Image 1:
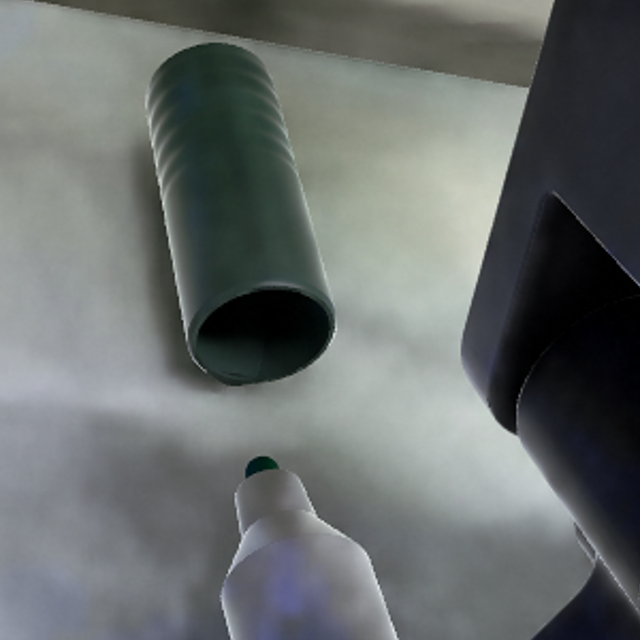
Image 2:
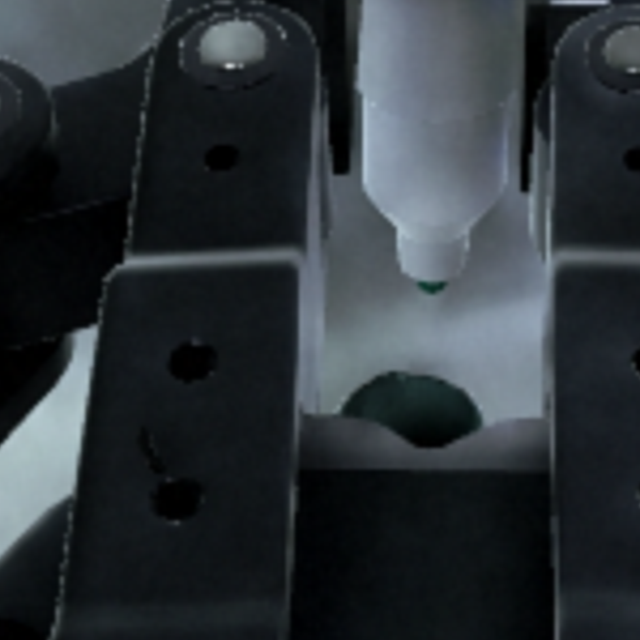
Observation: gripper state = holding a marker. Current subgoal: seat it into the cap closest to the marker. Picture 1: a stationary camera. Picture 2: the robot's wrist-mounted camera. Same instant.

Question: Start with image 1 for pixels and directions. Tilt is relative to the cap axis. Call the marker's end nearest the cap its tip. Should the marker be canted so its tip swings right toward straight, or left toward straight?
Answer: Right
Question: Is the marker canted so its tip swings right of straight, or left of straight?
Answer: Left
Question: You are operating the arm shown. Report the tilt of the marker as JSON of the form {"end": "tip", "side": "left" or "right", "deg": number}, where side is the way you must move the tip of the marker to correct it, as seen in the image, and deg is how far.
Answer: {"end": "tip", "side": "right", "deg": 4}
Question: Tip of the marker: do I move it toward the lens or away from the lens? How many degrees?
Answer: Toward the lens, 4°
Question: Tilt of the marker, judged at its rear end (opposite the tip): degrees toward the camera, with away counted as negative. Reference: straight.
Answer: 4°
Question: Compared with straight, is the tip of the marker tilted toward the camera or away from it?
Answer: The tip is tilted 4° away from the camera.
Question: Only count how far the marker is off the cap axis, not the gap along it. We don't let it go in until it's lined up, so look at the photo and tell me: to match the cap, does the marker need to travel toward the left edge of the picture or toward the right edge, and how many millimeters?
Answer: Toward the right edge, 3.3 mm
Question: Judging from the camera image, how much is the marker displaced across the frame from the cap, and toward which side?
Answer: 3.3 mm toward the left
